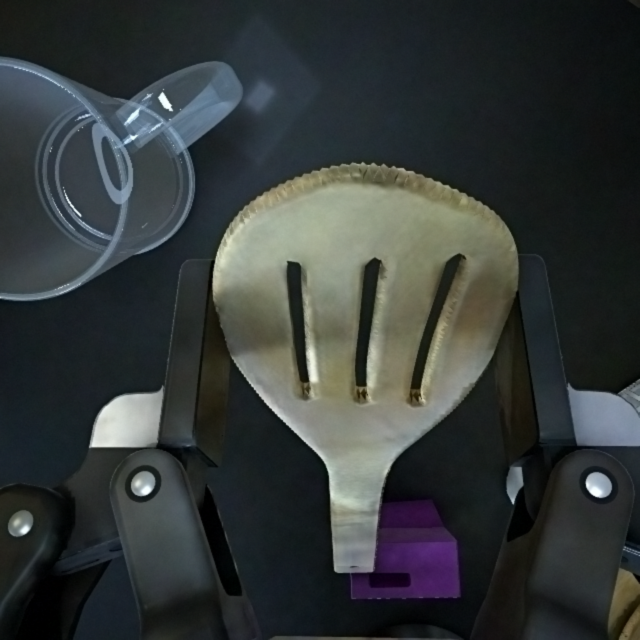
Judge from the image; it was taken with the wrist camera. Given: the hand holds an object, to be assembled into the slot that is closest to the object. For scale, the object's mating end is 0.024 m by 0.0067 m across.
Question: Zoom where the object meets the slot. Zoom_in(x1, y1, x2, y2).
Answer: zoom_in(290, 480, 450, 640)
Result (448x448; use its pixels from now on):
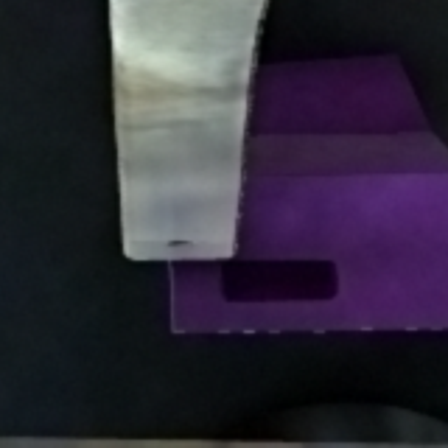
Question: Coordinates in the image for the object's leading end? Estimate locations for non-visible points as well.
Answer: (179, 244)
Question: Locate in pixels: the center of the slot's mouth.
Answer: (278, 280)
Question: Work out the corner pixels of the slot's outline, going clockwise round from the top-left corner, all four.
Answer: (218, 261), (337, 259), (339, 300), (219, 302)
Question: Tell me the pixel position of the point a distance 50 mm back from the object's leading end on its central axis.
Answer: (183, 192)
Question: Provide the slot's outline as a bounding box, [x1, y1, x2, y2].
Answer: [218, 259, 339, 302]
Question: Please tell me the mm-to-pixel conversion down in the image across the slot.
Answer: 5.0
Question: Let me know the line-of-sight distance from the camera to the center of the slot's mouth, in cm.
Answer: 37.5 cm
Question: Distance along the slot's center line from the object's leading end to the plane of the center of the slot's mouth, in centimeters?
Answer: Can't tell exactly when looking along the axis: roughly 0.00 to 2.90 cm. A look from the side would help.
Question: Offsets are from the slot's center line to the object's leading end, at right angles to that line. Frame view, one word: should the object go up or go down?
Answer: down
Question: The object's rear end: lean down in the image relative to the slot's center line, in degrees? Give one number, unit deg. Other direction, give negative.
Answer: -24
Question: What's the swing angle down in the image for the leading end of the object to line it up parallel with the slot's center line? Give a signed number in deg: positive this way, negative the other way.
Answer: -24
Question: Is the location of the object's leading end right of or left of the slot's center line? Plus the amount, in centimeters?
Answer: Left, 2.11 cm
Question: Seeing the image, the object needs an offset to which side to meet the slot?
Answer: The right
